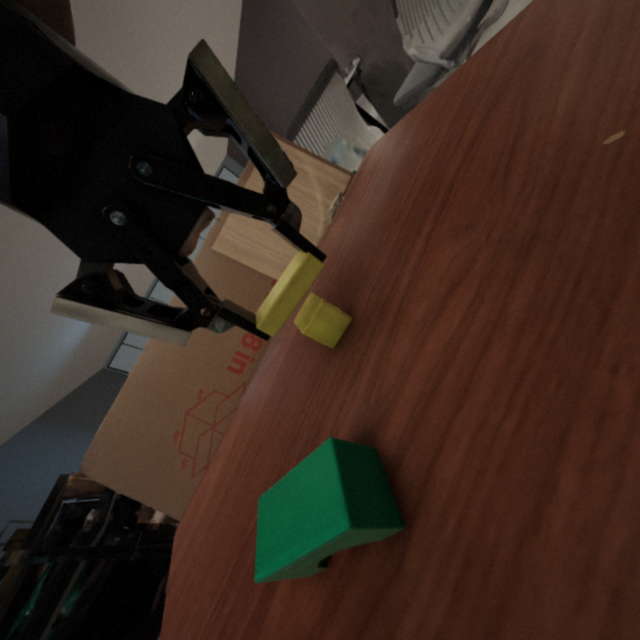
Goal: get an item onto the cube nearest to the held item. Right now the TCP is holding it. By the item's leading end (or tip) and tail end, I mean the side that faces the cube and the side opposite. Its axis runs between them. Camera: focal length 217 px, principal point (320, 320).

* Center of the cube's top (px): (306, 311)
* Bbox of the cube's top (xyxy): [292, 291, 323, 334]
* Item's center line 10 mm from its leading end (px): (284, 289)
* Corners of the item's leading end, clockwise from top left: (314, 261), (326, 265), (274, 338), (270, 323)
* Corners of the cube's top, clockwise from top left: (310, 291), (323, 299), (302, 334), (292, 322)
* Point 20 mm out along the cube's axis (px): (284, 299)
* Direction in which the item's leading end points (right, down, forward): [0.75, 0.49, 0.44]
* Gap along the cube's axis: 14.2 mm
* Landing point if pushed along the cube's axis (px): (311, 306)
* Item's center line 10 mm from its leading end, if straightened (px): (283, 290)
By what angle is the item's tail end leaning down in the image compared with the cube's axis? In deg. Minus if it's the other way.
-3.6
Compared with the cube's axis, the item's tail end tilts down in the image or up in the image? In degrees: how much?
3.6 deg up
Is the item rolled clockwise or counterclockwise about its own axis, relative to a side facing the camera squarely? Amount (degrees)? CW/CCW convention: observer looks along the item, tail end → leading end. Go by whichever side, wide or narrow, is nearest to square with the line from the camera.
5.4 deg clockwise
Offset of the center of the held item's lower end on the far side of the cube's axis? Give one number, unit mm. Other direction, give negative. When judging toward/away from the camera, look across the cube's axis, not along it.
-2.8
